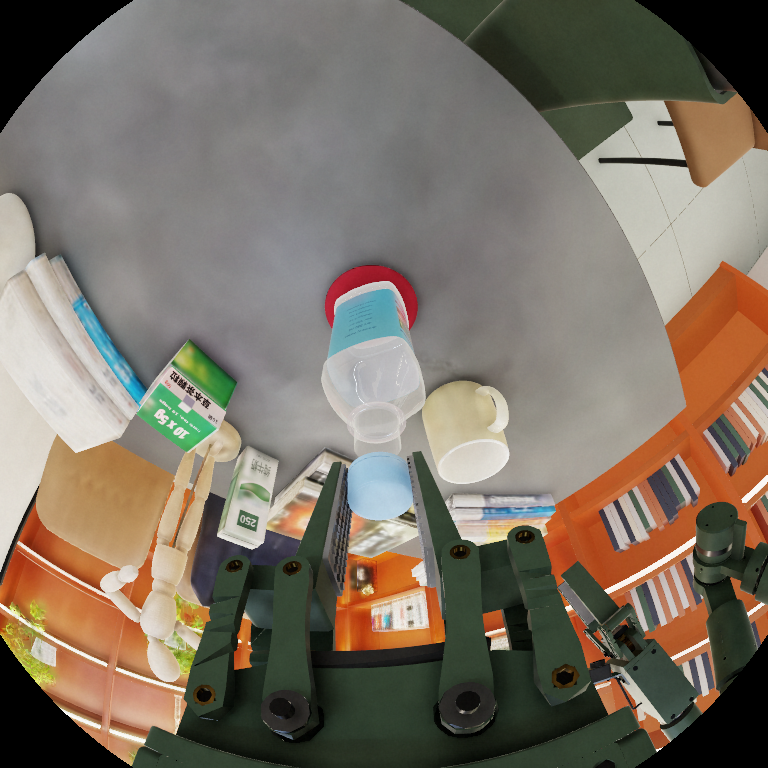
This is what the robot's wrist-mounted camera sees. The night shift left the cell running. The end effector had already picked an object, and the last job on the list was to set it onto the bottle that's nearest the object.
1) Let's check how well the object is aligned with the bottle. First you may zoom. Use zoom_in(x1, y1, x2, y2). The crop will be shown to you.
zoom_in(280, 340, 450, 510)
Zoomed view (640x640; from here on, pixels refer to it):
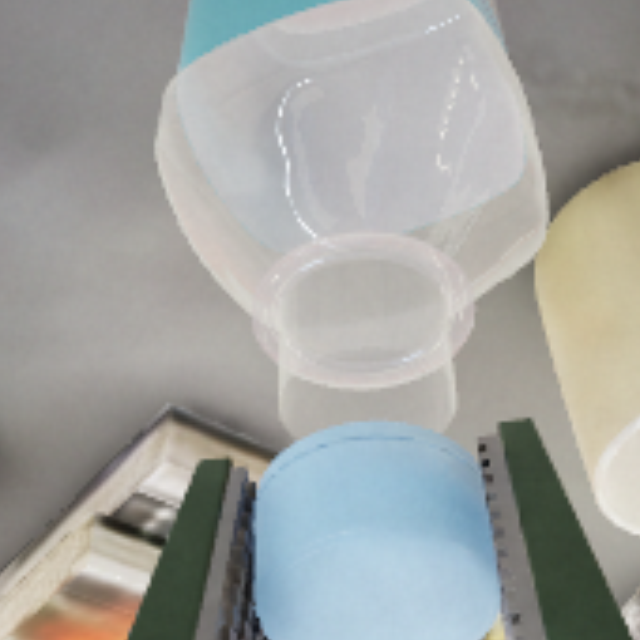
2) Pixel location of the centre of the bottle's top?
x=363, y=319
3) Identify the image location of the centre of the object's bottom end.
x=372, y=504
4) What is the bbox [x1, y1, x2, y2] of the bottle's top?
[251, 236, 474, 391]
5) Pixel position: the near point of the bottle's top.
x=359, y=236
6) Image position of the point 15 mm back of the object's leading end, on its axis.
x=377, y=589
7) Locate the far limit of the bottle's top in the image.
x=367, y=391
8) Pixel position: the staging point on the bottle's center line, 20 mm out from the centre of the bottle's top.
x=368, y=423
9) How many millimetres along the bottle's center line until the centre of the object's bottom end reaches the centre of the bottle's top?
31.2 mm
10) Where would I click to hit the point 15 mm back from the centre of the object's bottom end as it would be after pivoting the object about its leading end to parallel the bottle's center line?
x=377, y=599
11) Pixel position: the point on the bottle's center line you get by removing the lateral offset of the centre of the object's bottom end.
x=371, y=489
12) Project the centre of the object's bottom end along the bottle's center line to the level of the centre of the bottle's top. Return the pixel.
x=364, y=335
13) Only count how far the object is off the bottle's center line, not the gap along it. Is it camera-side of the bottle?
No.
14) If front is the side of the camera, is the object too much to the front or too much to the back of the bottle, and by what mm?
Too much to the back, 3.6 mm.
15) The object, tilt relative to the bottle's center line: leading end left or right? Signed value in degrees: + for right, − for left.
-1
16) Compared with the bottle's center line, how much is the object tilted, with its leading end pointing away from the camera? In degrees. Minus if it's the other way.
9
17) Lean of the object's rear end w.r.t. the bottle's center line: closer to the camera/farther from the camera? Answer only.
closer
